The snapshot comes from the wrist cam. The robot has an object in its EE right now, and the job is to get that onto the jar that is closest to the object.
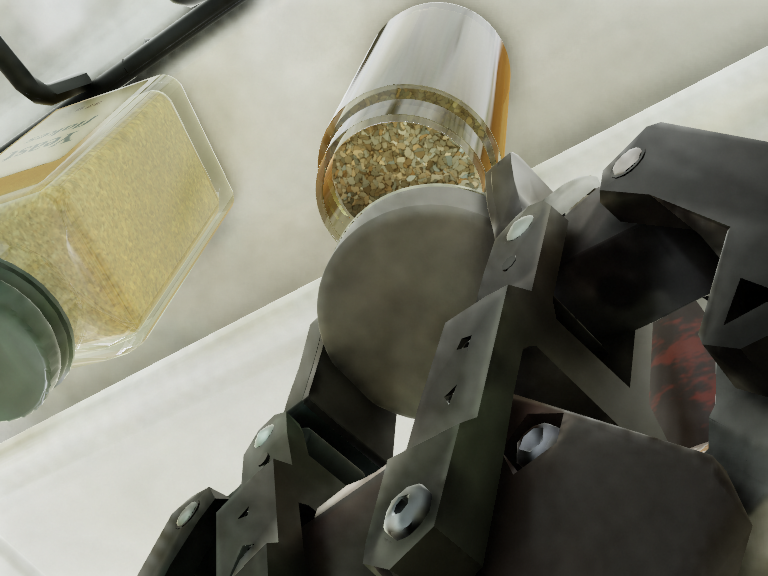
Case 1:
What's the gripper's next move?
Tilt the object's back end 9° away from the camera, pivoting on its leading end. Move the object 12 mm left and 5 mm towards the camera. Then push it straight on.

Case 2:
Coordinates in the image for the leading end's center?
x=439, y=292

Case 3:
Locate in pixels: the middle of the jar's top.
x=401, y=198

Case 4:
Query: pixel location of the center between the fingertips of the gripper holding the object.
x=442, y=268

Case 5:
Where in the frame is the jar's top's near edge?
x=419, y=116

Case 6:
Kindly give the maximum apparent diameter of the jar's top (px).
178 px

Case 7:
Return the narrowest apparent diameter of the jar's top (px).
157 px

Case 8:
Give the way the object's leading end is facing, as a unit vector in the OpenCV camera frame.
[0.15, -0.39, 0.91]

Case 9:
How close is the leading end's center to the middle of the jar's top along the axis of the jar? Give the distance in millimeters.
25 mm

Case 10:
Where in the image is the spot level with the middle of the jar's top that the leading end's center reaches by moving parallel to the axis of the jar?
x=450, y=231

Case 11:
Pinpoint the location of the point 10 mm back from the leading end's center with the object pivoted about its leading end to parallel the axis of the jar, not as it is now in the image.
x=435, y=320
